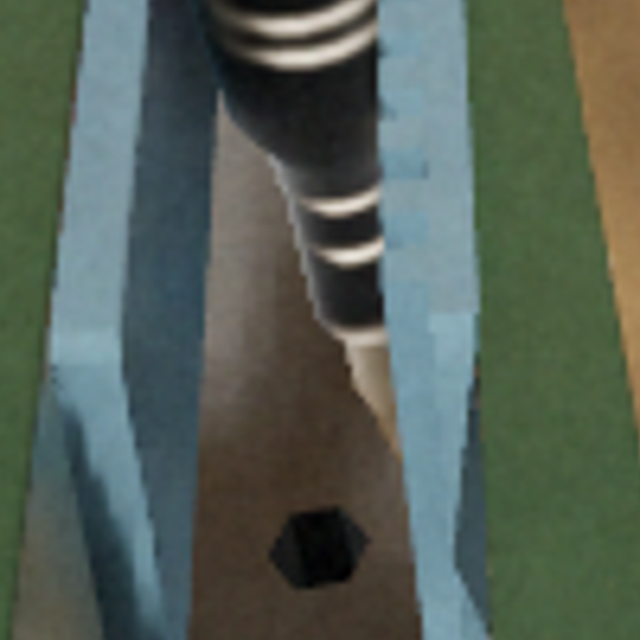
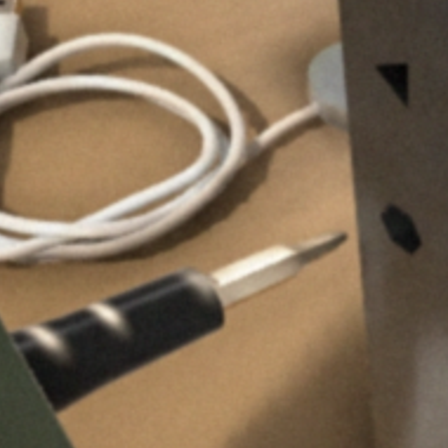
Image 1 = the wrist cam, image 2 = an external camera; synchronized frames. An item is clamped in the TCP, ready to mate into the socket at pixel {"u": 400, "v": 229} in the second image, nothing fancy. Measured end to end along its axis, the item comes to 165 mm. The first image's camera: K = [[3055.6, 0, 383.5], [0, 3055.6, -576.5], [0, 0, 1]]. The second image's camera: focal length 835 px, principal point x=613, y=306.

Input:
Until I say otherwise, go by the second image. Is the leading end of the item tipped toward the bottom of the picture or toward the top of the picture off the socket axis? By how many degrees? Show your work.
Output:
Leading end at x=345, y=235
30 mm back along its center line: x=85, y=350
If it were straight, that would be at x=99, y=392
The difference has a component of 41.2 px toward the top of the picture
At about 11.32 px/mm, that's 41.2 / 11.32 = 3.6 mm
Its tail end leans asin(3.6 / 30) = 7° that way, so its leading end points toward the bottom of the picture
Answer: down, 7°

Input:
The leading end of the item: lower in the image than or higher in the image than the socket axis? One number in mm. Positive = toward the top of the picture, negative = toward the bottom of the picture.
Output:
2.8

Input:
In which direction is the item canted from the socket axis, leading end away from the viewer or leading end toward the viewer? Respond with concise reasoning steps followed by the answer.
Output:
If it were straight, the item would be seen about 64° from end-on
It's seen about 56° from end-on
Its tail end leans 64 - 56 = 8° toward the viewer, so its leading end points away from the viewer
Answer: away

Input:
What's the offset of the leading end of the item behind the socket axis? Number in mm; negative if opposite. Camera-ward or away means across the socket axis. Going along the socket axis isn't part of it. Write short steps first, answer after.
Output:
The second image: leading end at x=345, y=235, socket at x=400, y=229
The first image: leading end at x=405, y=457, socket at x=318, y=547
Let g be the gap along the axis, d the offset away from the second image's camera, and s the offset downward in the second image
s ≈ -2.8 mm
In the second image it looks 5.6 mm out along the axis: 0.87 g + 0.49 d + 0.01 s = 5.6
In the first image it looks 6.7 mm across the axis (right is positive): 0.69 d - 0.72 s = 6.7
Solving: g = 2.6 mm, d = 6.8 mm
Answer: 6.8

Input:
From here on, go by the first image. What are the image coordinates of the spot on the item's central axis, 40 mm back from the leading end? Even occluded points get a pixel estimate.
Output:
x=323, y=77

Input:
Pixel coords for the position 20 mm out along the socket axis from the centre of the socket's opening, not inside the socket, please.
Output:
x=267, y=323

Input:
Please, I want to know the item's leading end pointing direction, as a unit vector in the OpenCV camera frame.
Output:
[0.12, 0.75, 0.65]

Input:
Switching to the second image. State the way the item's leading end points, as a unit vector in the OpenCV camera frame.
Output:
[0.54, -0.41, 0.73]

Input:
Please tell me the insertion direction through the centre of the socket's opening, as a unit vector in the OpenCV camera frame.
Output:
[0.58, -0.55, 0.60]

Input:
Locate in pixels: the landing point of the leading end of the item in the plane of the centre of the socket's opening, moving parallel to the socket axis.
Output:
x=362, y=224

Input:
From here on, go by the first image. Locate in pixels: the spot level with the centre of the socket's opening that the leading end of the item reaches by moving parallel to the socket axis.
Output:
x=410, y=485
